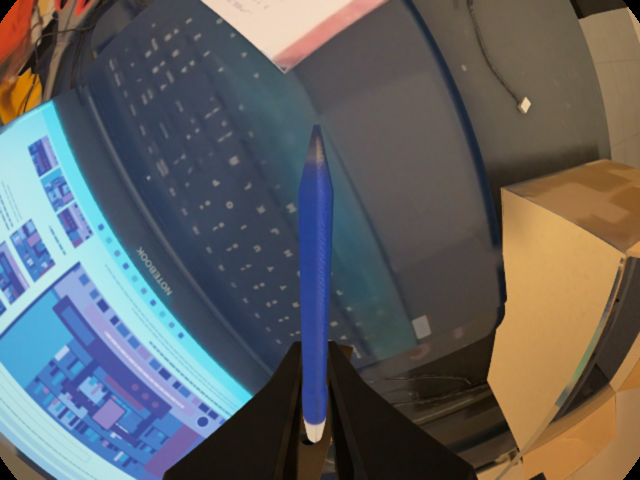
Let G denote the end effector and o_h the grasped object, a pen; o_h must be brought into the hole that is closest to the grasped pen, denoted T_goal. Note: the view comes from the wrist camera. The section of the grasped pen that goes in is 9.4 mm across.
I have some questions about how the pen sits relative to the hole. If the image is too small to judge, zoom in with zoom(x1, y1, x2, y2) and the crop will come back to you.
zoom(280, 380, 380, 480)
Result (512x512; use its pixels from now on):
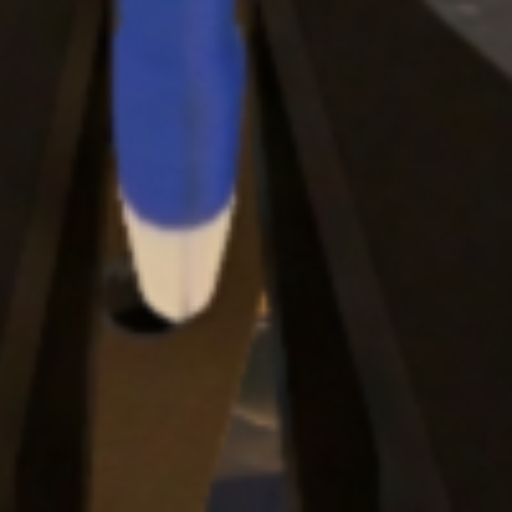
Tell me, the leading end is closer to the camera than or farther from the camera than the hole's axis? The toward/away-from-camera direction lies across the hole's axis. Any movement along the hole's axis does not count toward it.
Closer
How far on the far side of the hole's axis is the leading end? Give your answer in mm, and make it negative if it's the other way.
-1
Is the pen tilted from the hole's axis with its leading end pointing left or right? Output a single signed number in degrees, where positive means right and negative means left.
3.7
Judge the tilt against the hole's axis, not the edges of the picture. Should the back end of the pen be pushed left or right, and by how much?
Right, 3.7°
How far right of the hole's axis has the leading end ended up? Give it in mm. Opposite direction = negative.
4
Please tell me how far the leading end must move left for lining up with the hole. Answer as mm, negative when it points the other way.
4
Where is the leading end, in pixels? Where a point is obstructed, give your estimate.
(177,311)
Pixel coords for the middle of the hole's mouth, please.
(145,297)
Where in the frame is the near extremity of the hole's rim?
(139,334)
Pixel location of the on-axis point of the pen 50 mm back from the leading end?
(177,111)
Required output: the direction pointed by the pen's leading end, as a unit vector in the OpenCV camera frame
[-0.01, 0.92, 0.40]
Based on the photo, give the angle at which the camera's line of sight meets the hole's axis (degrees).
23.9°
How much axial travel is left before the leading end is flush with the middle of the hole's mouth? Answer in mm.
0 mm
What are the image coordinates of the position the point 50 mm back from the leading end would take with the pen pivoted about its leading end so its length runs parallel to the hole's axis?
(212,111)
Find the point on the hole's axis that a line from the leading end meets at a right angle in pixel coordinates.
(145,296)
